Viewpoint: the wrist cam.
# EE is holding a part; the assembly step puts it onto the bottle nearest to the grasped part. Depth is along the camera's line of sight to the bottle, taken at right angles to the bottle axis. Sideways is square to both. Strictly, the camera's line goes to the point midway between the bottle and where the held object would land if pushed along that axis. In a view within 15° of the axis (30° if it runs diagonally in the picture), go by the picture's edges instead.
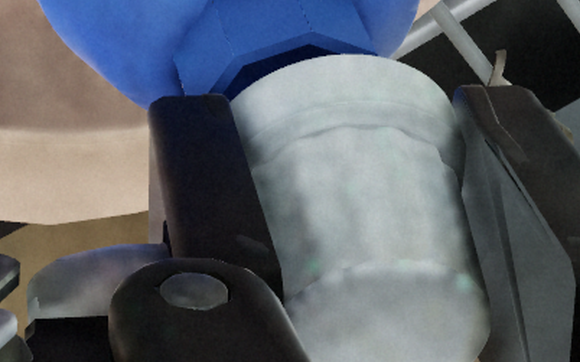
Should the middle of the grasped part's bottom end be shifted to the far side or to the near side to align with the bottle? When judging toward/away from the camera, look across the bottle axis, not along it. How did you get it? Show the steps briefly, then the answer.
Leading end at [328, 145], bottle at [292, 110]
Gap along the axis ≈ 2.5 mm
Pushed straight on, it lands at [320, 128]
Its miss has a component of 26.4 px to the far side
Scale that way ≈ 7.19 px/mm
Offset = 26.4 / 7.19 = 3.7 mm
Answer: Near side

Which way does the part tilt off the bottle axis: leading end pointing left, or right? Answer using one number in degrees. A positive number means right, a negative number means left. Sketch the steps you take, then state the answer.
Leading end at [328, 145]
20 mm back along its center line: [372, 311]
If it were straight, that would be at [394, 305]
The difference has a component of 22.9 px left
At about 11.58 px/mm, that's 22.9 / 11.58 = 2.0 mm
Its back end leans asin(2.0 / 20) = 6° that way, so its leading end points right
Answer: 6

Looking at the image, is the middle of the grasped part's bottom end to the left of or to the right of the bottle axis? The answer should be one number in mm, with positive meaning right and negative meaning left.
1.8

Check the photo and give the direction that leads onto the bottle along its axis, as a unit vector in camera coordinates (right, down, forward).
[-0.14, -0.60, 0.79]

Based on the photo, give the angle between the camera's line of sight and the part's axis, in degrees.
47 deg

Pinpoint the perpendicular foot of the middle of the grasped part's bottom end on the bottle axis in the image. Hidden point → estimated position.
[300, 128]
